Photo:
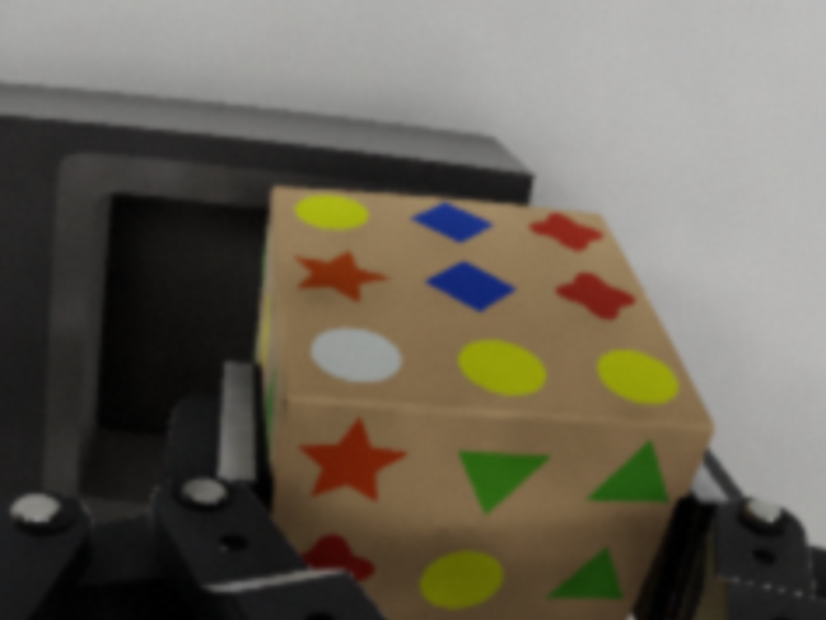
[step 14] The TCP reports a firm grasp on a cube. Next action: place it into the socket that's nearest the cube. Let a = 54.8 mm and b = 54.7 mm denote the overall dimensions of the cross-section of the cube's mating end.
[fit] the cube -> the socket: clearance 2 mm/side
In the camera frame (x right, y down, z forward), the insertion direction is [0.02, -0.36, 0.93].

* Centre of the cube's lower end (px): (416, 335)
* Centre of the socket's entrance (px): (251, 370)
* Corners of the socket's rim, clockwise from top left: (95, 190), (444, 229), (387, 527), (76, 496)
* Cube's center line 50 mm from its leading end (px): (457, 550)
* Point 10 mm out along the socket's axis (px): (251, 394)
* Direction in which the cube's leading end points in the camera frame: [0.03, -0.56, 0.83]
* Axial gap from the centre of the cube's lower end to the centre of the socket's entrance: 5 mm
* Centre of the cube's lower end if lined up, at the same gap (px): (251, 383)
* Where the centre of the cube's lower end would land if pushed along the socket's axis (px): (412, 324)

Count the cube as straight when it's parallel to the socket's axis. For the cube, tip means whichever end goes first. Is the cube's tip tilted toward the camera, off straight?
Yes.

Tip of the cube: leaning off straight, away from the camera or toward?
Toward

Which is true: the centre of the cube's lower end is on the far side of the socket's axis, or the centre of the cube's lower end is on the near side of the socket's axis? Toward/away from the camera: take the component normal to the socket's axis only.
Near side

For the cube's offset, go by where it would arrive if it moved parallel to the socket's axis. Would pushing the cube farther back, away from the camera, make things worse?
No

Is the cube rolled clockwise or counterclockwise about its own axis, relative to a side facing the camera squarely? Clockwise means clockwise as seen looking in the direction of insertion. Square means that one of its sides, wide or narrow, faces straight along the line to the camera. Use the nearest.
Clockwise

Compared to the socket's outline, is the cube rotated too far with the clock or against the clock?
against

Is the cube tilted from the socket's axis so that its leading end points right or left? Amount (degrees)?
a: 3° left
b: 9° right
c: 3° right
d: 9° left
c

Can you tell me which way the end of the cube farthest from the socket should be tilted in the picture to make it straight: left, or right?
Right
